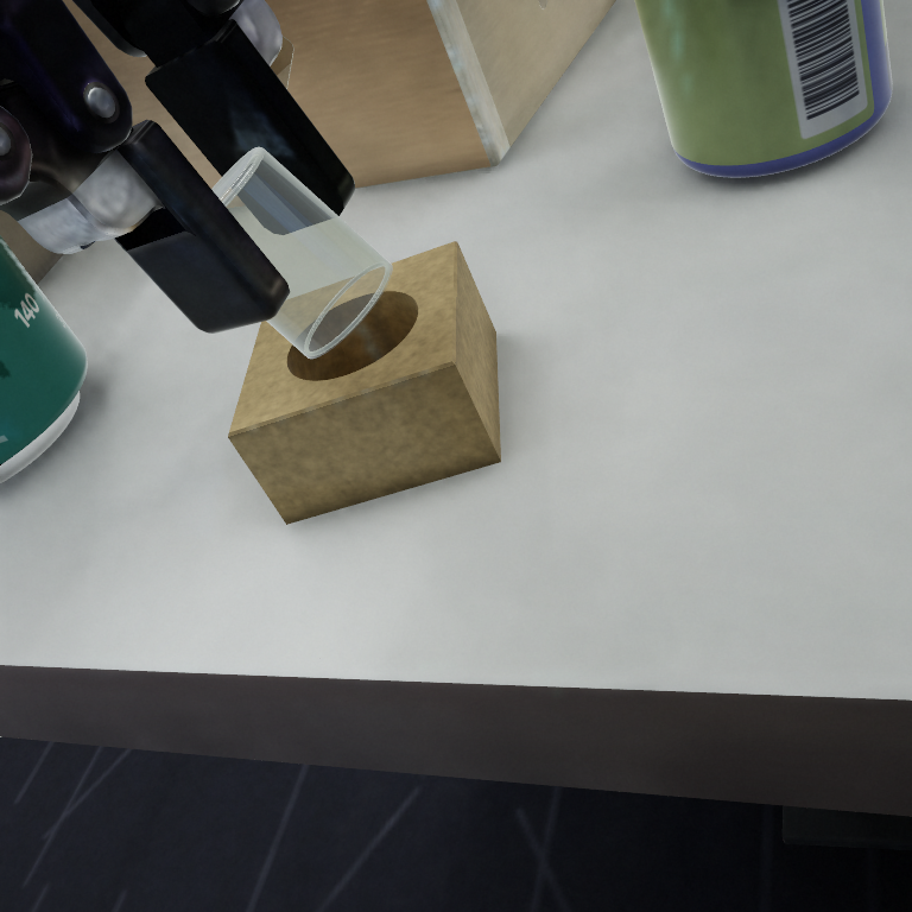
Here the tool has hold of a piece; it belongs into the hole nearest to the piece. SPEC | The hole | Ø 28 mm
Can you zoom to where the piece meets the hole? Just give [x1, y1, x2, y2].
[180, 100, 510, 430]
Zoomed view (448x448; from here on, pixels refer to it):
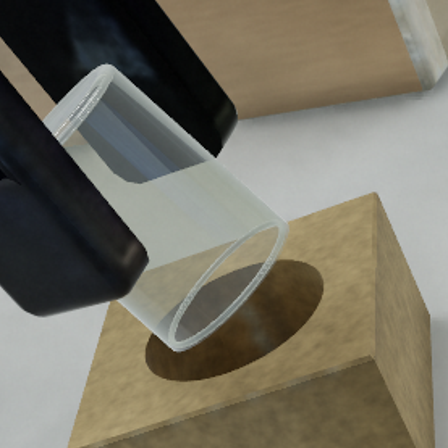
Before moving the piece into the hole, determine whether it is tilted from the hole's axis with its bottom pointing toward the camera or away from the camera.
Toward
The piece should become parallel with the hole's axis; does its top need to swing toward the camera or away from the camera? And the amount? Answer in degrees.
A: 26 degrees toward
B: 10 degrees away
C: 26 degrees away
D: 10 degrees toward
D
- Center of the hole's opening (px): (233, 318)
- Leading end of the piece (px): (228, 285)
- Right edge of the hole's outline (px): (320, 272)
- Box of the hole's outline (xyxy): [145, 259, 323, 381]
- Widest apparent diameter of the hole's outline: 196 px
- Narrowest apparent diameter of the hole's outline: 91 px
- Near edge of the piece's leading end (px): (237, 311)
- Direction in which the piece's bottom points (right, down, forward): [0.69, 0.60, 0.42]
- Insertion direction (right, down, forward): [0.36, 0.72, 0.59]
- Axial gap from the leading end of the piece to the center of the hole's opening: 5.0 mm
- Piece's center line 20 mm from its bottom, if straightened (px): (164, 163)
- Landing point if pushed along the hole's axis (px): (243, 313)
